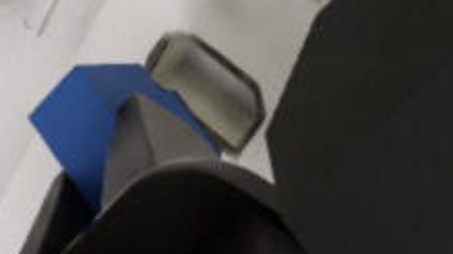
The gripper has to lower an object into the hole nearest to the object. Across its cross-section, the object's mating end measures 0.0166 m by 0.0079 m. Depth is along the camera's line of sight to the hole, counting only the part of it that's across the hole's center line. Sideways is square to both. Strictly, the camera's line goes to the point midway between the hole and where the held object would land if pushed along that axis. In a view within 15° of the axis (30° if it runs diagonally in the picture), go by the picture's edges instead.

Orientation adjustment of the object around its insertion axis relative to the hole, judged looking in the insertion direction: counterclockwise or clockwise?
counterclockwise
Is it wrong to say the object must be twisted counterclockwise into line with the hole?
No
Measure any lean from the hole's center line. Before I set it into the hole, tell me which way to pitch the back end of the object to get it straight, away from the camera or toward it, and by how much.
Away from the camera by 7°
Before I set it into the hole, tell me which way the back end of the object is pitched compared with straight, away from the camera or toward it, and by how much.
Toward the camera by 7°
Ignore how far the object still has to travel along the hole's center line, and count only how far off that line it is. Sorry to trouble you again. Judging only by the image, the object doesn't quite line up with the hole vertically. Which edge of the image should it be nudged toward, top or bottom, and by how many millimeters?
Top, 4.9 mm
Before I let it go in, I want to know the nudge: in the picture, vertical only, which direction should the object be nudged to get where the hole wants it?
Up
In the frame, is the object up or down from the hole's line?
It's down from the line in the frame.
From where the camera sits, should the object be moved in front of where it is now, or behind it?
behind
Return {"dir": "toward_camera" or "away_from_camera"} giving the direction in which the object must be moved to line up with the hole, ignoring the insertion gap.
{"dir": "away_from_camera"}
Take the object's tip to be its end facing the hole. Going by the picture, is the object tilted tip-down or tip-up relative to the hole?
tip-down
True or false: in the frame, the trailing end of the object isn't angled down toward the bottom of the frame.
True
